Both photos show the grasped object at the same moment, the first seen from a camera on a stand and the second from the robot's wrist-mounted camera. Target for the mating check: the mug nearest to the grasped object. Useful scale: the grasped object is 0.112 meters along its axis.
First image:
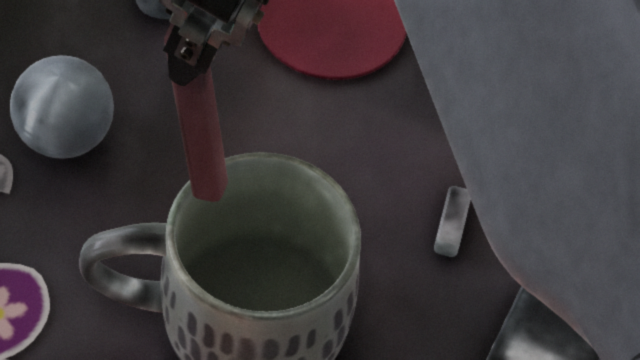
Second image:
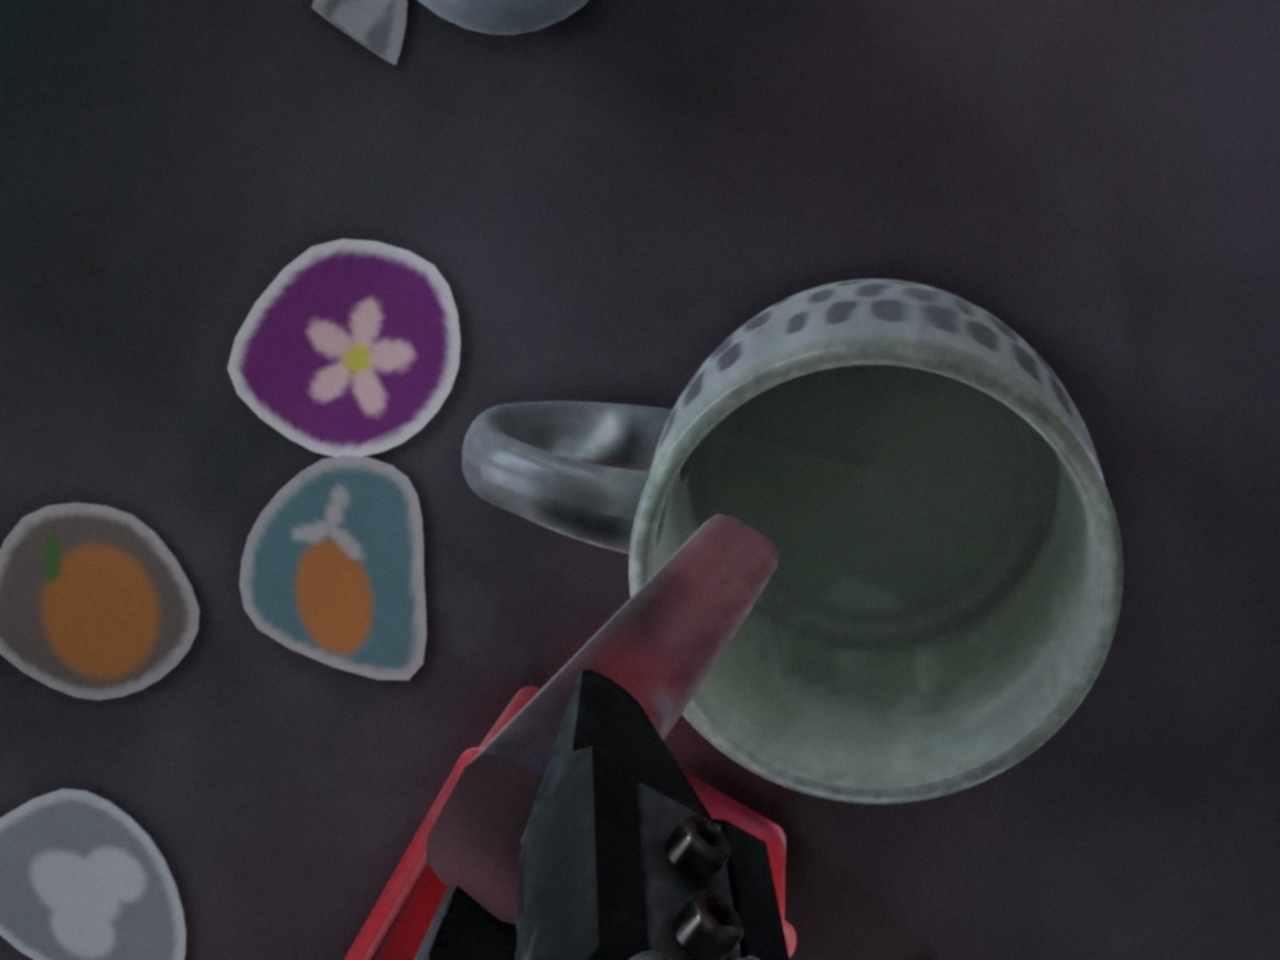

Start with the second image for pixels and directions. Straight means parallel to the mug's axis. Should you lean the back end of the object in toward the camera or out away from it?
away

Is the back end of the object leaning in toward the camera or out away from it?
toward

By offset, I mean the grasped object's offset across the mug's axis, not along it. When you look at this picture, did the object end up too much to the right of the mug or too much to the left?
left

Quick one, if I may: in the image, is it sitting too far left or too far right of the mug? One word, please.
left

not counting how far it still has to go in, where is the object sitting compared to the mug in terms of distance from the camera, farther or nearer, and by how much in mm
nearer, 10.0 mm

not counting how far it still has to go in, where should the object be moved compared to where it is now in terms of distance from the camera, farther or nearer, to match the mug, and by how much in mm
farther, 10.0 mm

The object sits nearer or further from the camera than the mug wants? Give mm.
Nearer, 10.0 mm.

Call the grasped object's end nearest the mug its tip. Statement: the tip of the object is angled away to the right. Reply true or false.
true

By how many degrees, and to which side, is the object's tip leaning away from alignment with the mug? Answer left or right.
7 degrees, right
